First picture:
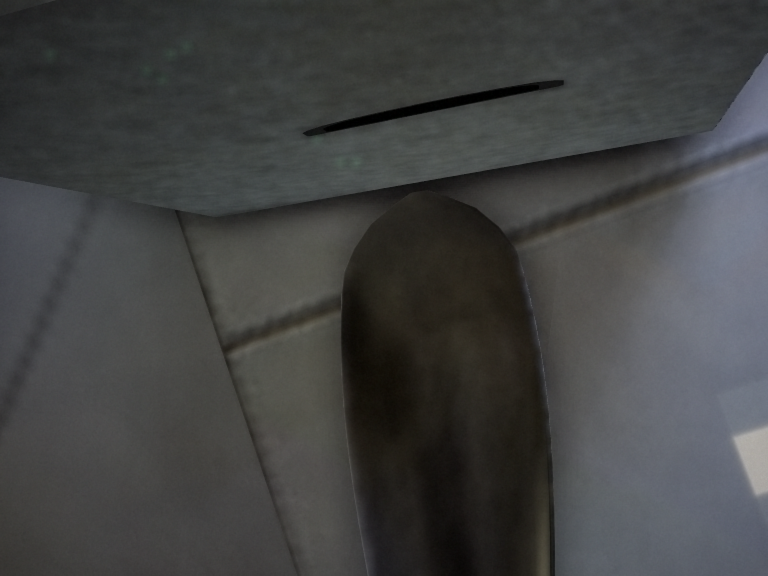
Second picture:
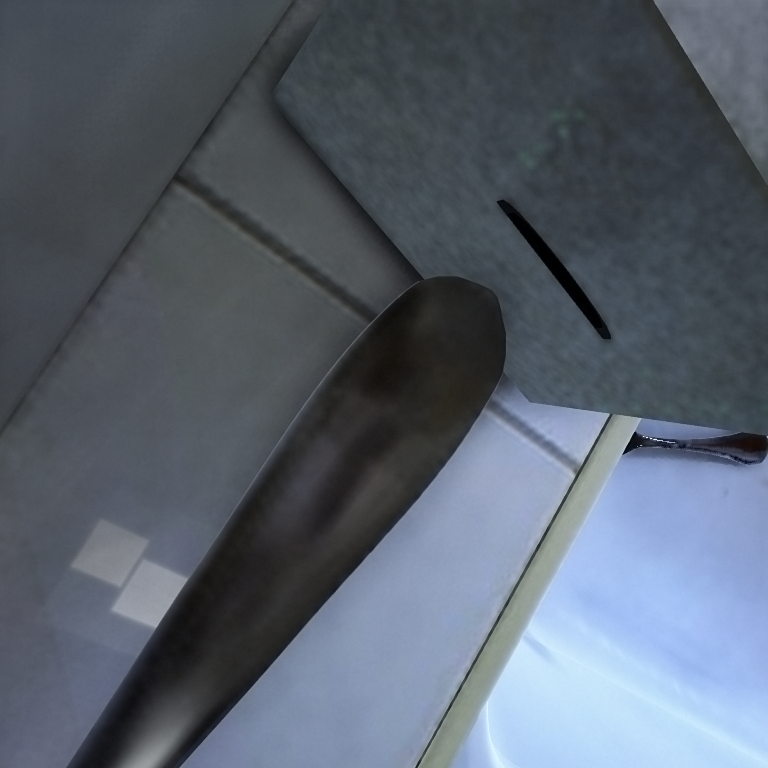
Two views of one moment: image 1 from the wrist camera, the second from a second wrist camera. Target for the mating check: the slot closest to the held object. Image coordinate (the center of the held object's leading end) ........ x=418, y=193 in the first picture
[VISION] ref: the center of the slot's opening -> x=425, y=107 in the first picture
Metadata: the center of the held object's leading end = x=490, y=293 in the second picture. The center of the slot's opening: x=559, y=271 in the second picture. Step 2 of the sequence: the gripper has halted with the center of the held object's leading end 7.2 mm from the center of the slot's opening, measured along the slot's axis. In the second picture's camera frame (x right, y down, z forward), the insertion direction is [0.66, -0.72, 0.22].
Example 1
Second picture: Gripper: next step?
Swing the held object's rear end 3.7° left and 7.1° away from the camera, pivoting on its leading end. Shift the held object 5 mm right and 5 mm towards the camera. Then slide it straight in.
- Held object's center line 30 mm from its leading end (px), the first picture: x=450, y=480
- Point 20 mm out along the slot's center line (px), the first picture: x=451, y=310
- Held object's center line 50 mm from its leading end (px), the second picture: x=267, y=576
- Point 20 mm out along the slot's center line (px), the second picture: x=469, y=373
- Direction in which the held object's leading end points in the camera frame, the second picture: [0.59, -0.73, 0.34]
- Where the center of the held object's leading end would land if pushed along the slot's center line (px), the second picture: x=520, y=259
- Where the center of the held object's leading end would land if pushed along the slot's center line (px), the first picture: x=410, y=127

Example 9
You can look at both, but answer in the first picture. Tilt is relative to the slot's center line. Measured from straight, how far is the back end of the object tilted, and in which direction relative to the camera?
8.0°, toward the camera

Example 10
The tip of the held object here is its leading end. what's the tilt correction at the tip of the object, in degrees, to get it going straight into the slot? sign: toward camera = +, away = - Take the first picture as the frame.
+8.0°
